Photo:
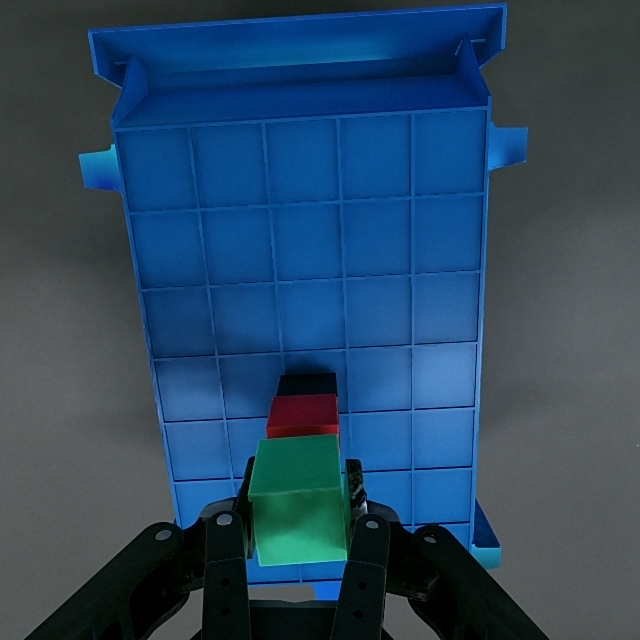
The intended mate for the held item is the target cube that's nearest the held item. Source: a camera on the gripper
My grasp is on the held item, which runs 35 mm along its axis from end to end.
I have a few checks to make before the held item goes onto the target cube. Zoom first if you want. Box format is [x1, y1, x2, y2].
[200, 400, 380, 580]
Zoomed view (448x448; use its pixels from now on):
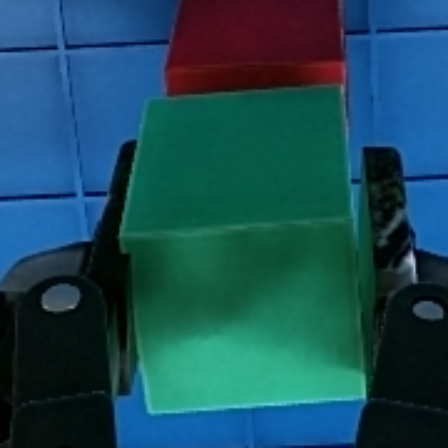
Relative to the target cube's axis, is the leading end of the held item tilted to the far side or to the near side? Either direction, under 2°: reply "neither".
Near side
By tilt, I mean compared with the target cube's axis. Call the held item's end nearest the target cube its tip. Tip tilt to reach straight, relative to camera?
4° away from the camera.
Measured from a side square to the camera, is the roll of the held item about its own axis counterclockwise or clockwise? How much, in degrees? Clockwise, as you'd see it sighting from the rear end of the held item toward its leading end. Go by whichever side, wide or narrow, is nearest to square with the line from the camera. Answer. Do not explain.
Counterclockwise, 7°
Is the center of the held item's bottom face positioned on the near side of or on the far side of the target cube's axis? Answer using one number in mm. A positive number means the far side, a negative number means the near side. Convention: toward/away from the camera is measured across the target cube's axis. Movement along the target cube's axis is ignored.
-4.3
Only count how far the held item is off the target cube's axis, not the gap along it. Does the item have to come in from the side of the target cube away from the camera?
No
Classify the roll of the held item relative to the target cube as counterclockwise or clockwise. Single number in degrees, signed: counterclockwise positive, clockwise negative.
2
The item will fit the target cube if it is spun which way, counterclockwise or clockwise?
clockwise
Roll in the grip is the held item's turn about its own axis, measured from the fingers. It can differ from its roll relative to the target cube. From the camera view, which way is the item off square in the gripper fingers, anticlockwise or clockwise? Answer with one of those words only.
anticlockwise
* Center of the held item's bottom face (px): [253, 171]
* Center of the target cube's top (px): [259, 145]
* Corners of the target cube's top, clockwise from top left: [162, 68], [345, 59], [352, 218], [176, 226]
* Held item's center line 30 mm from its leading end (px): [248, 296]
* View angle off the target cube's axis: 33°
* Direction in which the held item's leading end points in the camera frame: [-0.01, -0.33, 0.94]
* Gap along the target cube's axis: 15.3 mm
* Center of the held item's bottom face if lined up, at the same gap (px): [256, 192]
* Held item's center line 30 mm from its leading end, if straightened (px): [245, 285]
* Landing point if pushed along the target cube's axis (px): [256, 125]
